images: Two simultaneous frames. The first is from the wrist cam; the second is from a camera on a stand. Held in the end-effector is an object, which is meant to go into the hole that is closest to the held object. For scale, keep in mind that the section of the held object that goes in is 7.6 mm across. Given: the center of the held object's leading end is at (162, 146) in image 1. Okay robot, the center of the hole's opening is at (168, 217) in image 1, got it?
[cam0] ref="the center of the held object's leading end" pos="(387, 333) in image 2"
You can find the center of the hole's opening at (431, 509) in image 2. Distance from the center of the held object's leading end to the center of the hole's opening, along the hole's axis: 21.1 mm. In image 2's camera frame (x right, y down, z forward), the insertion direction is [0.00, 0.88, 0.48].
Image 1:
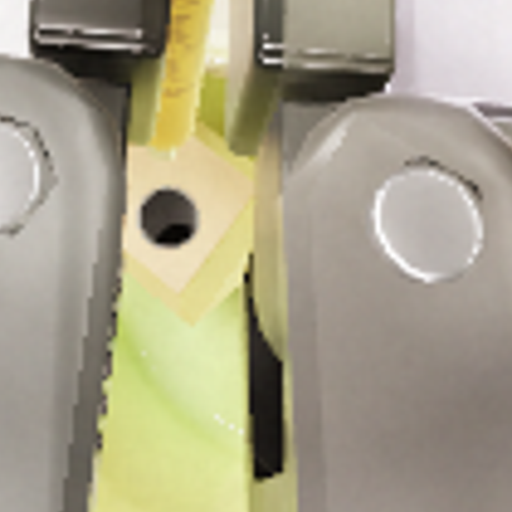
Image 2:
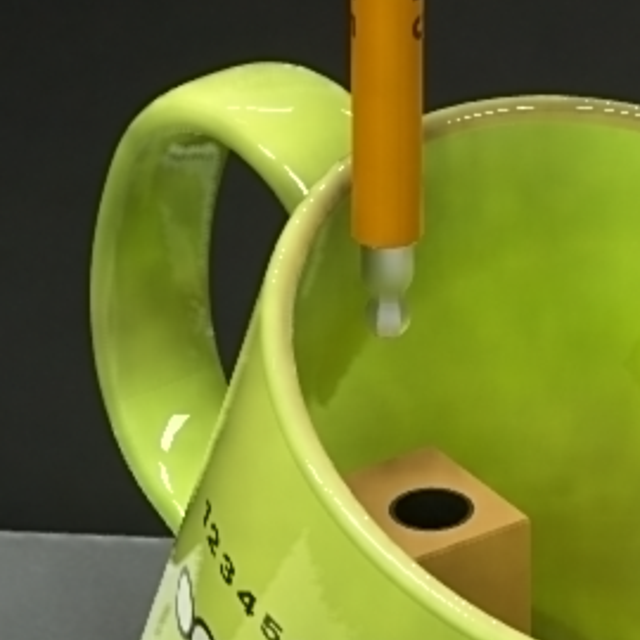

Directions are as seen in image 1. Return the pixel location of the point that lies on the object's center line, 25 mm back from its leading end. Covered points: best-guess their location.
(167, 89)
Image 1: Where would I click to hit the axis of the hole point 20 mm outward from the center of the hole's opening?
(156, 185)
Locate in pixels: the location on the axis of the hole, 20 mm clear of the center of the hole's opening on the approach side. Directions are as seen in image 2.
(428, 352)
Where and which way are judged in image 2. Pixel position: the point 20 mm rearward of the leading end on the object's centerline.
(386, 161)
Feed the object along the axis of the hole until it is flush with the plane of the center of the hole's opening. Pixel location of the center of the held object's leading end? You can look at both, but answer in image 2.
(391, 498)
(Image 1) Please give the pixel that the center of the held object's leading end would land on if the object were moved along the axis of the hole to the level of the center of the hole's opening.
(173, 183)
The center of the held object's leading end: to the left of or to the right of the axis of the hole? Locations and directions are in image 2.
left
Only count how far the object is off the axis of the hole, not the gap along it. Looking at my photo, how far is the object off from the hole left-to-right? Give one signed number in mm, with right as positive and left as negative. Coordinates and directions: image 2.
-4 mm
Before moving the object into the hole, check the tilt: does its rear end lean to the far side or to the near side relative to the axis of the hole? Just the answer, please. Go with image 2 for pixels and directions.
far side
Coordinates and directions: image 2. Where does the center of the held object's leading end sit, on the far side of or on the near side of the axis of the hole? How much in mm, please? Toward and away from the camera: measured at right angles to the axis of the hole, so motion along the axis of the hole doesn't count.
3 mm to the far side
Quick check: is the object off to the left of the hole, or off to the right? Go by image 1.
It's off to the right.
